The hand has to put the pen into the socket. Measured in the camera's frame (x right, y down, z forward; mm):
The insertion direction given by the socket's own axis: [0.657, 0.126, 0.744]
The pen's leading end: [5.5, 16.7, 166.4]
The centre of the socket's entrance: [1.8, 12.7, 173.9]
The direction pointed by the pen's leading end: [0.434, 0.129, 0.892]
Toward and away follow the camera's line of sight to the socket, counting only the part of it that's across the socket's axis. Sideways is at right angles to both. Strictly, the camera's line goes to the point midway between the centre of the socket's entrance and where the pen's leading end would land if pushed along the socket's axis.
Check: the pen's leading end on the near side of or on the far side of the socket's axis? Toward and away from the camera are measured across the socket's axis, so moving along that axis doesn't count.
Near side

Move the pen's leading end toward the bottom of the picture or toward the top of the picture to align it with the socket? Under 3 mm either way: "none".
Up

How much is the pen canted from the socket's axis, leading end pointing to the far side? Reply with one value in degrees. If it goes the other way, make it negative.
15
